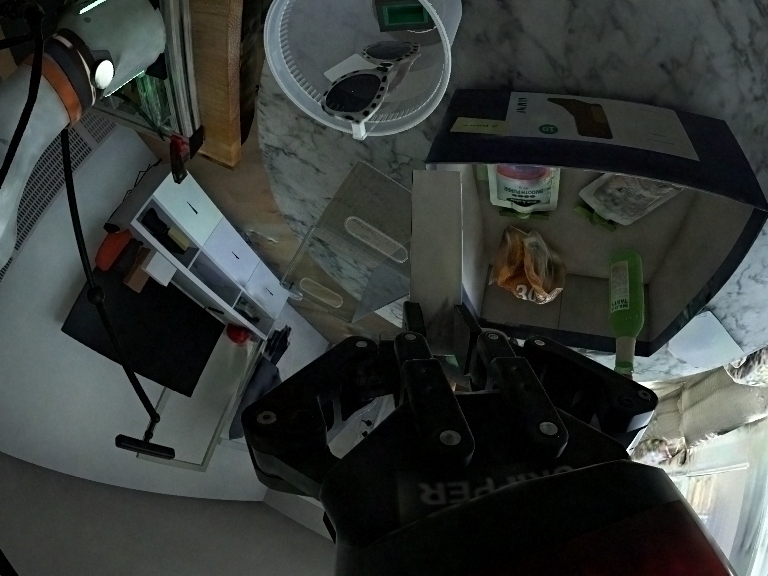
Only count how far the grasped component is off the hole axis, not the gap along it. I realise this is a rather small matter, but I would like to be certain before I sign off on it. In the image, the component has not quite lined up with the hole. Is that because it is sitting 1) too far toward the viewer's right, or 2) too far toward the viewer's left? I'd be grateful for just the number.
1
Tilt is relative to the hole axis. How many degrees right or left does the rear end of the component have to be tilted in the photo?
3° right.
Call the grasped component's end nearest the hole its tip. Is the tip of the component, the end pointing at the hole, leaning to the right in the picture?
Yes
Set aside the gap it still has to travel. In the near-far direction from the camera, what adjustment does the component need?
Move it nearer the camera.
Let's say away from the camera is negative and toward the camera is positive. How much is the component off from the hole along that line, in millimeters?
-10.1 mm
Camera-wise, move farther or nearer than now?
Nearer
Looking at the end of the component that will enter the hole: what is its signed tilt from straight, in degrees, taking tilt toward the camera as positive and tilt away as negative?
3°
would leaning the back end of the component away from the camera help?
no
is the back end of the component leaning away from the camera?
yes
